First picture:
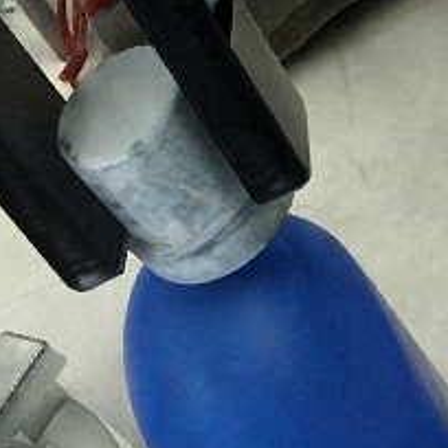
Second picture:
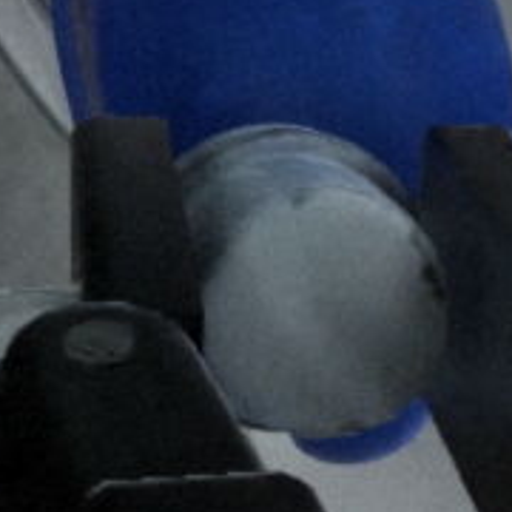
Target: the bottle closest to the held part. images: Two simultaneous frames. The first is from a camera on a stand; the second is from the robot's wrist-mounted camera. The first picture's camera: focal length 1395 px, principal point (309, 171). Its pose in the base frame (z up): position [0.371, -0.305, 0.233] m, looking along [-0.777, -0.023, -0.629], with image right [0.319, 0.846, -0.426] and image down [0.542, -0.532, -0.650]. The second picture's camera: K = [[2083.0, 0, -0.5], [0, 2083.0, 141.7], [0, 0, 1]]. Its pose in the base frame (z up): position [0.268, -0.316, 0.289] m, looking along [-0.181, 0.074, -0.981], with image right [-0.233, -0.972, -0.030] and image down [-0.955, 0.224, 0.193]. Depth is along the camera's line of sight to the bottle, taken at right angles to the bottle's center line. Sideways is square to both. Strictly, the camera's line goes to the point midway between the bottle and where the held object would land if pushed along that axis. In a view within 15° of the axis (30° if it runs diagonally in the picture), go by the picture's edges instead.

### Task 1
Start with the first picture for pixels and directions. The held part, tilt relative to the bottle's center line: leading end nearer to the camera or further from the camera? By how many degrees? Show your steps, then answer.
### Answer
Leading end at (217, 204)
20 mm back along its center line: (135, 123)
If it were straight, that would be at (145, 105)
The difference has a component of 7.3 px nearer to the camera
At about 4.28 px/mm, that's 7.3 / 4.28 = 1.7 mm
Its tail end leans asin(1.7 / 20) = 5° that way, so its leading end points further from the camera
Answer: further, 5°
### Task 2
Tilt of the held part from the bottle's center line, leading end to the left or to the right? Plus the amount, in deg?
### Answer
right, 7°
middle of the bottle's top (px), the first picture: (191, 266)
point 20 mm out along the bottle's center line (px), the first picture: (117, 173)
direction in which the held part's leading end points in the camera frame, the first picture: [0.48, 0.53, 0.70]
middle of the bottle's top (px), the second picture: (348, 220)
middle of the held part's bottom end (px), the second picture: (269, 270)
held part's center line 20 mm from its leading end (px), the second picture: (315, 305)
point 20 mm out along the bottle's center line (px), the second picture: (383, 278)
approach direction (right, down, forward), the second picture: [0.03, -0.19, 0.98]
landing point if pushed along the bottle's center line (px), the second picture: (263, 254)
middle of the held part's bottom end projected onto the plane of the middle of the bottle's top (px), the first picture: (236, 230)
